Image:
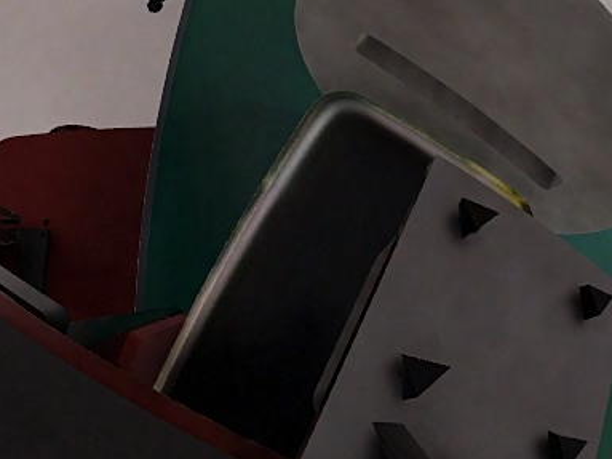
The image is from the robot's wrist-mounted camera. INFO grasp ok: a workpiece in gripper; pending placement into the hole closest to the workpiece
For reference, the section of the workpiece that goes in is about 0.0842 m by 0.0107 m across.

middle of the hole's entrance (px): (462, 110)
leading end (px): (439, 147)
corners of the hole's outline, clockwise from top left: (361, 30), (566, 181), (545, 191), (354, 51)
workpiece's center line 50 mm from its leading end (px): (373, 276)
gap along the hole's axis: 16.7 mm
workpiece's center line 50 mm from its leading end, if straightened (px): (360, 269)
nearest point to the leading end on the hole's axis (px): (440, 143)

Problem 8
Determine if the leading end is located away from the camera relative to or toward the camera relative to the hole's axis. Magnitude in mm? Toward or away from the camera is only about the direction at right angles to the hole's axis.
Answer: away, 2.3 mm

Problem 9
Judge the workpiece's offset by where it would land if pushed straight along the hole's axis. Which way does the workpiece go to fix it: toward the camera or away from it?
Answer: Toward the camera, 2.3 mm.

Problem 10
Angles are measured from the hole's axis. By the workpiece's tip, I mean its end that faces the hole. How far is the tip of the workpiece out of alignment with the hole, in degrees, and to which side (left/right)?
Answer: 5.3 degrees, left

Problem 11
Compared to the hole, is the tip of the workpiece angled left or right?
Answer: Left.
